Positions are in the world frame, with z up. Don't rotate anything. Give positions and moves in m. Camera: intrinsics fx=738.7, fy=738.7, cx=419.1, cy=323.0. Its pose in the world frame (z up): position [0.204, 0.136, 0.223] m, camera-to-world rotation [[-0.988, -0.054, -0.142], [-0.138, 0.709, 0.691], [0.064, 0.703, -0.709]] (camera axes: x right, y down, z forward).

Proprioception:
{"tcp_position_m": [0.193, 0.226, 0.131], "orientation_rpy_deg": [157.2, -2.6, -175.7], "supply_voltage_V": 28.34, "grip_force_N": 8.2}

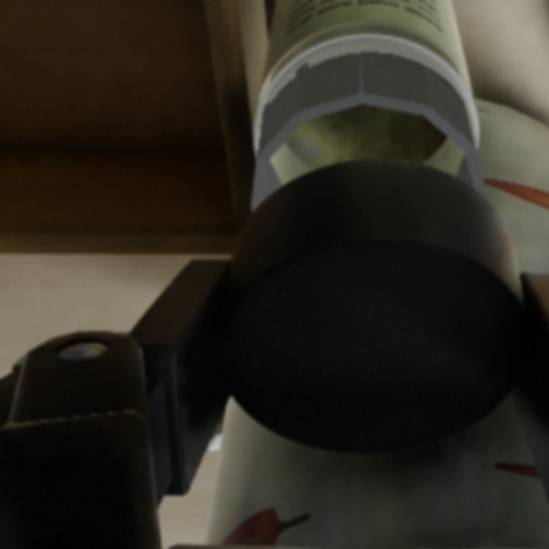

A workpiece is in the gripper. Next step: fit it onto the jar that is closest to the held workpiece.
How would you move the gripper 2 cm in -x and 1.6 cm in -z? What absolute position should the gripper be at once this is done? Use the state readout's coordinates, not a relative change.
[0.173, 0.226, 0.115]
